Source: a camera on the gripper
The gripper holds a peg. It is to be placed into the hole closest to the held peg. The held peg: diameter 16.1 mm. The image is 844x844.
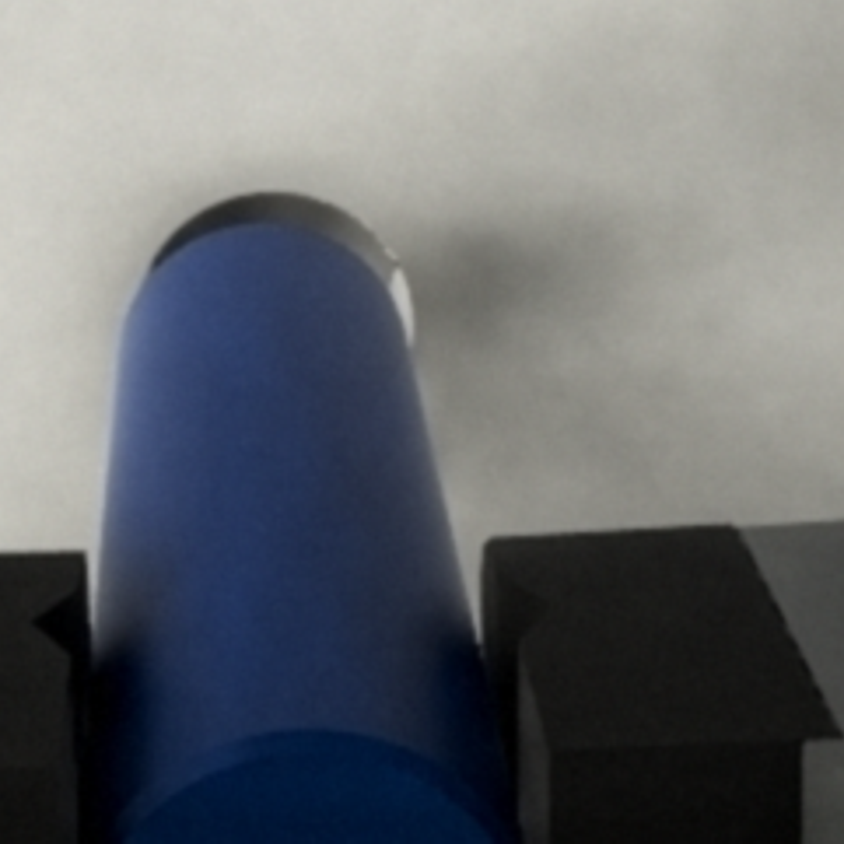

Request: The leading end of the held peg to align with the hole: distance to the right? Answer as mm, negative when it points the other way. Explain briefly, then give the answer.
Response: Leading end at (262, 360), hole at (274, 324)
Gap along the axis ≈ 13.7 mm
Pushed straight in, it lands at (264, 265)
Its miss has a component of 10.9 px to the left
Scale that way ≈ 16.2 px/mm
Offset = 10.9 / 16.2 = 0.7 mm
So: 0.7
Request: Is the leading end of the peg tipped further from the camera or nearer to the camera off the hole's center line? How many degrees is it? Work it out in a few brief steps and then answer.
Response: Leading end at (262, 360)
30 mm back along its center line: (283, 654)
If it were straight, that would be at (257, 664)
The difference has a component of 10.3 px nearer to the camera
At about 22.22 px/mm, that's 10.3 / 22.22 = 0.5 mm
Its back end leans asin(0.5 / 30) = 1° that way, so its leading end points further from the camera
So: Further, 1°
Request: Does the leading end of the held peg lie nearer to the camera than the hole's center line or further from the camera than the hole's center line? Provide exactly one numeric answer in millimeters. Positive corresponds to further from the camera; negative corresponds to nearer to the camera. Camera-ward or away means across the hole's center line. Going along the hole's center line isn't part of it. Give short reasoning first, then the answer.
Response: Leading end at (262, 360), hole at (274, 324)
Gap along the axis ≈ 13.7 mm
Pushed straight in, it lands at (264, 265)
Its miss has a component of 59.4 px nearer to the camera
Scale that way ≈ 15.46 px/mm
Offset = 59.4 / 15.46 = 3.8 mm
So: -3.8
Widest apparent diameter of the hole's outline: 272 px
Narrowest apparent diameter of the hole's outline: 257 px
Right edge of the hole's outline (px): (411, 326)
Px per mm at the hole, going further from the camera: 15.4
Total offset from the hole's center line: 3.9 mm
